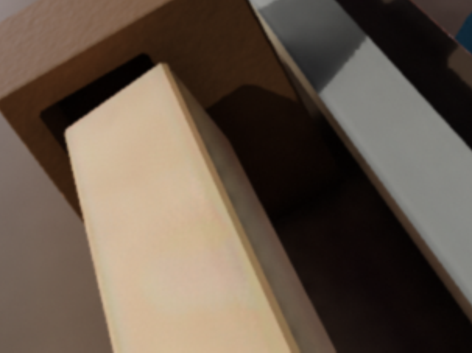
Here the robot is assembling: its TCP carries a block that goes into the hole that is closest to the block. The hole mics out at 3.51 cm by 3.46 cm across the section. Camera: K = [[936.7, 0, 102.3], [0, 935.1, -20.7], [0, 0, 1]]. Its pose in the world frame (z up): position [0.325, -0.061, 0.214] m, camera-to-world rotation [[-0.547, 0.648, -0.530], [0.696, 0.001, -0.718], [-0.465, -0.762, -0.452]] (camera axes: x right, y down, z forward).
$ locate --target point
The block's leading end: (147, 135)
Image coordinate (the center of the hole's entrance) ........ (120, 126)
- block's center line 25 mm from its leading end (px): (167, 190)
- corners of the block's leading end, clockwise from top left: (61, 130), (163, 58), (229, 141), (132, 207)
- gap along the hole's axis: 10 mm
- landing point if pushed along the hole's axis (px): (139, 116)

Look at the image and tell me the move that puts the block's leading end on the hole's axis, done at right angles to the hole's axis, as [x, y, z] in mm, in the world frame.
[4.6, -3.8, 0.4]

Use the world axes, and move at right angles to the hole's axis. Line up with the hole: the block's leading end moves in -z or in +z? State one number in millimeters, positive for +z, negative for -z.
0

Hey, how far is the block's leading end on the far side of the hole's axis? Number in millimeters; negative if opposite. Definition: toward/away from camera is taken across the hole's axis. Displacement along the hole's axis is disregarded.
-1

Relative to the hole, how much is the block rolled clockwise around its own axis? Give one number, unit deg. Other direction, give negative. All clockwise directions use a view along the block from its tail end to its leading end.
-7

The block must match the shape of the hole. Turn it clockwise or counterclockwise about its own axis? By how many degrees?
7 deg clockwise

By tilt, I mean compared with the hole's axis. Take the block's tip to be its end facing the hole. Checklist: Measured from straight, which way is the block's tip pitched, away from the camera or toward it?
The tip is pitched 2° away from the camera.

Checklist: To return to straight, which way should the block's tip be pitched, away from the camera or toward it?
The tip should be pitched 2° toward the camera.

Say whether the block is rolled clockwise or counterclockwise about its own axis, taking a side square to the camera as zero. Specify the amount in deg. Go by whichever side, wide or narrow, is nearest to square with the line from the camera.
17 deg counterclockwise

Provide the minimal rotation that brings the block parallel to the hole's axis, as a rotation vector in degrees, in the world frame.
[-1, 1, 1]

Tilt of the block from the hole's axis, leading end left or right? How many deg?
1 deg right
